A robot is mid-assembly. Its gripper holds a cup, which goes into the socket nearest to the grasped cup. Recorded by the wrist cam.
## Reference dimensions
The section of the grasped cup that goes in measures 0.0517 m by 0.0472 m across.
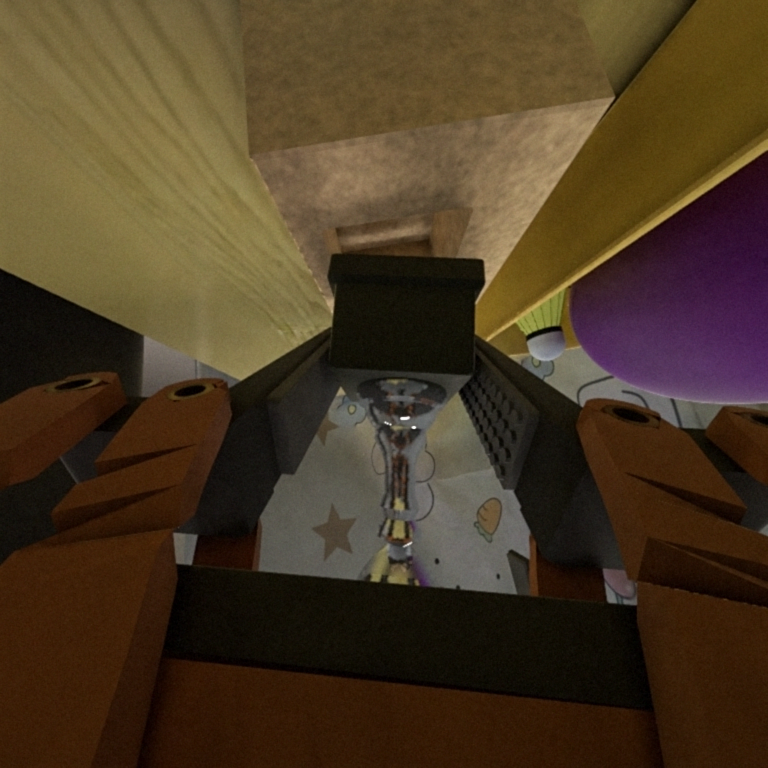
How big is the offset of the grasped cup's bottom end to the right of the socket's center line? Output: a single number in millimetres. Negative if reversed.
0.0
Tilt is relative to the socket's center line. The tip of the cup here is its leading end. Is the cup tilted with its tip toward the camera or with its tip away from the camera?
It's tilted 9° with its tip away from the camera.
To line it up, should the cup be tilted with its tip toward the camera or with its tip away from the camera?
Tilt it 9° with its tip toward the camera.
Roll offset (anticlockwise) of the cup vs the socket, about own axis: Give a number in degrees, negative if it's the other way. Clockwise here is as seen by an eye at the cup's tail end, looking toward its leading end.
-1
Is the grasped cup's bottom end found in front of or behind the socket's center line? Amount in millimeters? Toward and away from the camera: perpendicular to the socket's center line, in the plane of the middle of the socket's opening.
0.1 mm in front
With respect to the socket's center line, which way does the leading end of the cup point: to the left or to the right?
Right
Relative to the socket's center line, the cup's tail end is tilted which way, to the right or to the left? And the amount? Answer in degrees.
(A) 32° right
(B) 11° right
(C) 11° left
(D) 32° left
C
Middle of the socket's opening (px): (396, 271)
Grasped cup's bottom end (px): (402, 307)
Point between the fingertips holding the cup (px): (399, 353)
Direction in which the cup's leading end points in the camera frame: [0.07, -0.95, 0.31]
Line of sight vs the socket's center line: 56°
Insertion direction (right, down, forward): [-0.15, -0.97, 0.18]
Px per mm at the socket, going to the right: 2.4
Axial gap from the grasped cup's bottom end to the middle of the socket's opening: 16.2 mm
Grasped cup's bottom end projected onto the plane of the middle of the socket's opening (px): (396, 271)
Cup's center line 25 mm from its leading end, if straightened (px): (412, 367)
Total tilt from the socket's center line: 14°
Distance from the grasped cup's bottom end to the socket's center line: 0.1 mm
